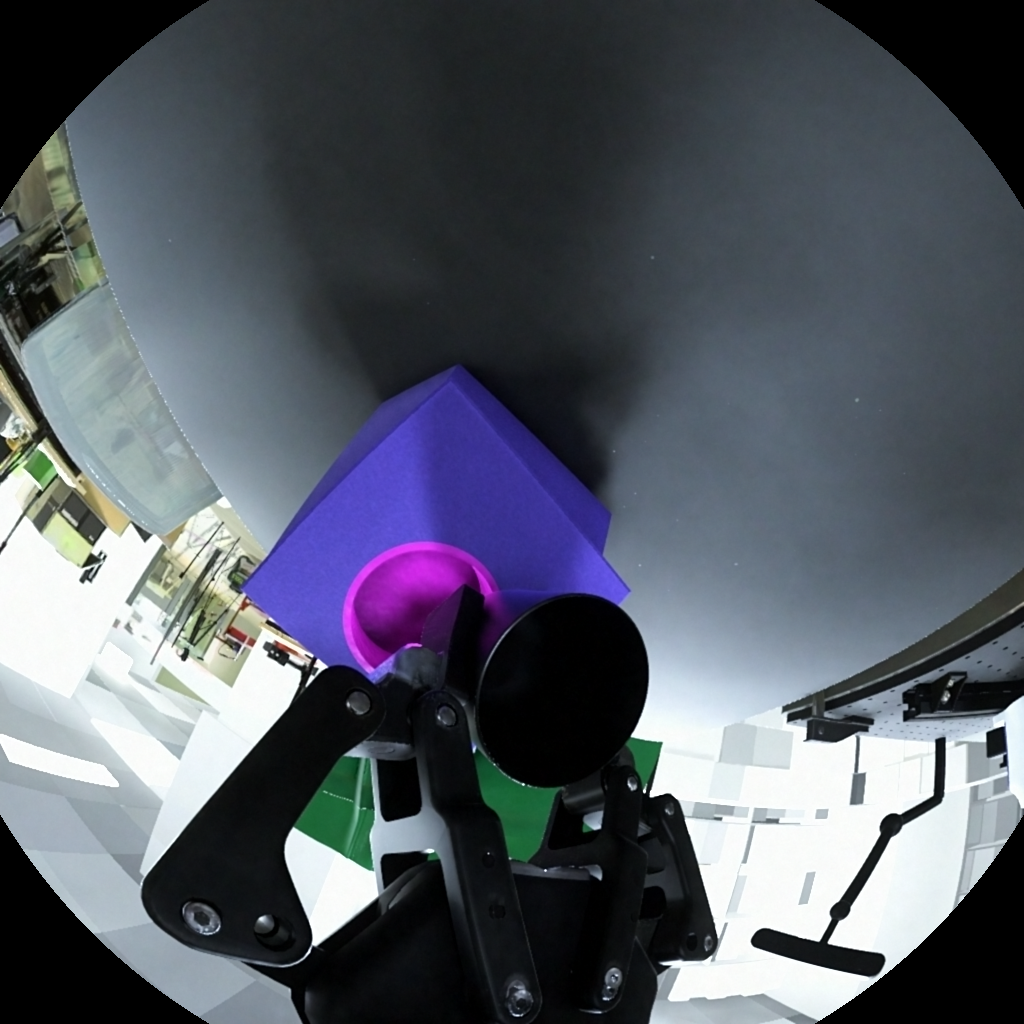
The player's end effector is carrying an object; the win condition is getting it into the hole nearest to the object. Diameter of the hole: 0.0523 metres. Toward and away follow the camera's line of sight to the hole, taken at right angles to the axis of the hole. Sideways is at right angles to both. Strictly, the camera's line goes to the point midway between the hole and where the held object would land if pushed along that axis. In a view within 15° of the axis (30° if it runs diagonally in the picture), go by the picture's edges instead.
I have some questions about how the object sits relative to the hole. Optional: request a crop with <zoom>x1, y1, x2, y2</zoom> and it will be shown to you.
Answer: <zoom>210, 440, 690, 920</zoom>
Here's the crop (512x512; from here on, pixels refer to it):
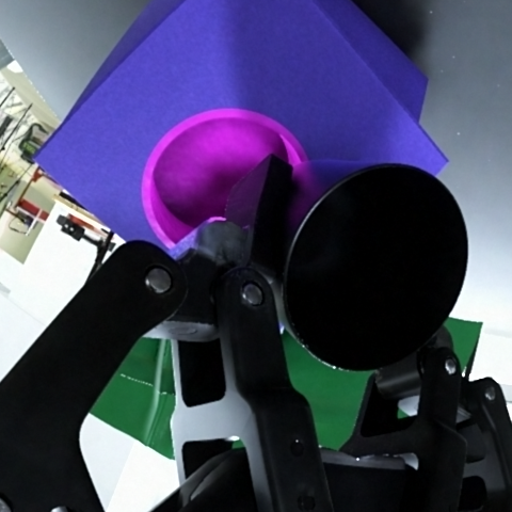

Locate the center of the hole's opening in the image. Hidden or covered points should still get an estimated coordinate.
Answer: [229, 194]

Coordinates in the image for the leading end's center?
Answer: [299, 232]

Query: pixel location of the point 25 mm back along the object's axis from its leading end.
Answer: [333, 248]

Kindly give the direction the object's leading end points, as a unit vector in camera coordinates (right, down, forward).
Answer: [-0.43, 0.13, 0.89]

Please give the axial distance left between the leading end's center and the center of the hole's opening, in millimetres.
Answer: 5.9 mm

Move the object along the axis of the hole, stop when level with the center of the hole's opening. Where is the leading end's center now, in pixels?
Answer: [294, 224]

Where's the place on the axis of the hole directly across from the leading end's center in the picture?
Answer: [231, 201]

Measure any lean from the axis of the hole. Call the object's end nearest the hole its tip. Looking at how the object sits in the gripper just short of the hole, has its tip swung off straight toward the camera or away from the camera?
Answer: Its tip has swung 11° away from the camera.

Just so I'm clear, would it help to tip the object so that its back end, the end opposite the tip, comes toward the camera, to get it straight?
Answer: No

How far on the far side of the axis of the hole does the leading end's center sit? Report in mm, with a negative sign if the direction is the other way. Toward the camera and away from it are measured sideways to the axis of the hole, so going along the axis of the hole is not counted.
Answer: +21.0

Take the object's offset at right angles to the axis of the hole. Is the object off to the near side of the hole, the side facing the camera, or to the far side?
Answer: far

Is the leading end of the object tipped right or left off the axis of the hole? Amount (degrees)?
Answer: left, 12°
